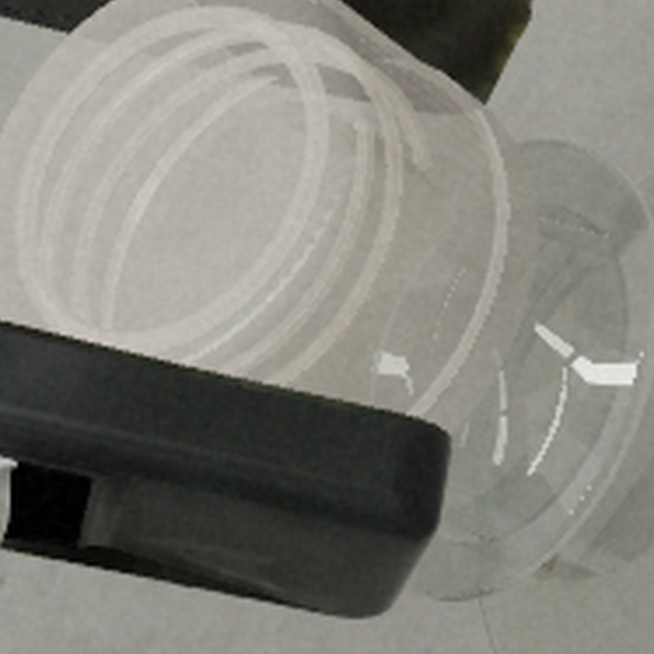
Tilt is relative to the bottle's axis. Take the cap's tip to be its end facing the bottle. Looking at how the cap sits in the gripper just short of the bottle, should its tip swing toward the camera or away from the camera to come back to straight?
Its tip should swing 14.5° toward the camera.
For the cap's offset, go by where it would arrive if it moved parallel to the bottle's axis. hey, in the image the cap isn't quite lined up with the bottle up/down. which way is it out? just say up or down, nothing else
up
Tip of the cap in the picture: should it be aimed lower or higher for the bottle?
higher
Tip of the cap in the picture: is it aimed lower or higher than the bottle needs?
lower
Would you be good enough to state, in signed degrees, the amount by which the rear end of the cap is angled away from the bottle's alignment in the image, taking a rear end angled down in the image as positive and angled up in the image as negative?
-9.5°
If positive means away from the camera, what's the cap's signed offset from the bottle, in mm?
+1 mm
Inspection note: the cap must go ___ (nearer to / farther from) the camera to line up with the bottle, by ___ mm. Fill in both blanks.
Nearer to, 1 mm
